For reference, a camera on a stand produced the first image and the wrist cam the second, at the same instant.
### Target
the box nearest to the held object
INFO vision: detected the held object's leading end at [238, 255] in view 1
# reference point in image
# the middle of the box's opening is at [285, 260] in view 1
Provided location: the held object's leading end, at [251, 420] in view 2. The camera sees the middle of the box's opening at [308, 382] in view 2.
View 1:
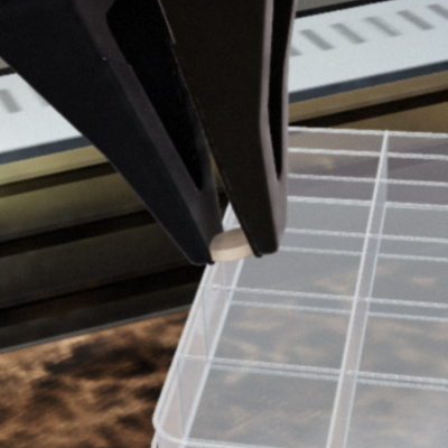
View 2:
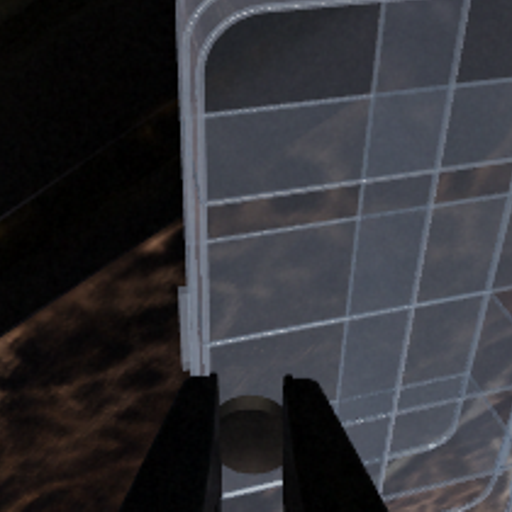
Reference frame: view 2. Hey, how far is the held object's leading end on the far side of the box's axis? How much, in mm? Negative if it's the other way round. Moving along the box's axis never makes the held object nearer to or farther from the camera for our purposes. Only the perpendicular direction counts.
+1

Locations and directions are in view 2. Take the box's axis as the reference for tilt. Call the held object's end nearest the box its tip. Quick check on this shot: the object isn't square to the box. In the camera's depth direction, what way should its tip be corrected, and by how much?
Toward the camera, 12°

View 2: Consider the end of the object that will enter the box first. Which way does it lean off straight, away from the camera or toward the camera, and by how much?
Away from the camera, 12°

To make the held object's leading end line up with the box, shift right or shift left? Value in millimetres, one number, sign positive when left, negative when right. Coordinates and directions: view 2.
-10

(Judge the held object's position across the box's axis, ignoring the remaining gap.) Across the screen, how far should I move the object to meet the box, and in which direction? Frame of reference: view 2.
10 mm to the right

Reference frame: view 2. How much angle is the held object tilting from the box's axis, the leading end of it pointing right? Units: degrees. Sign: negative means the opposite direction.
+13

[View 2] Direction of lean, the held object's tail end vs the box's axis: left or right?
Left
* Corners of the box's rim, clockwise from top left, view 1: [223, 227], [365, 236], [354, 297], [203, 285]
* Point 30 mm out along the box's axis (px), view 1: [283, 130]
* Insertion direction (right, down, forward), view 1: [0.10, 0.89, 0.45]
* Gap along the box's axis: 2 mm
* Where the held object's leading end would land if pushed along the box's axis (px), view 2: [248, 407]
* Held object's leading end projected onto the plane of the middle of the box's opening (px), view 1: [238, 264]

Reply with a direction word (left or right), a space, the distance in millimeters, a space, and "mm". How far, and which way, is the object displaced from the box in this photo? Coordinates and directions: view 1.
left 10 mm

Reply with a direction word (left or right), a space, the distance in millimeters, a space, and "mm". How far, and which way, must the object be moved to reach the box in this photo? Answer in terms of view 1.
right 10 mm

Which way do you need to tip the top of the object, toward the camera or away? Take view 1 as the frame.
toward

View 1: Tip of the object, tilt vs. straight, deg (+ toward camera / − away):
12°
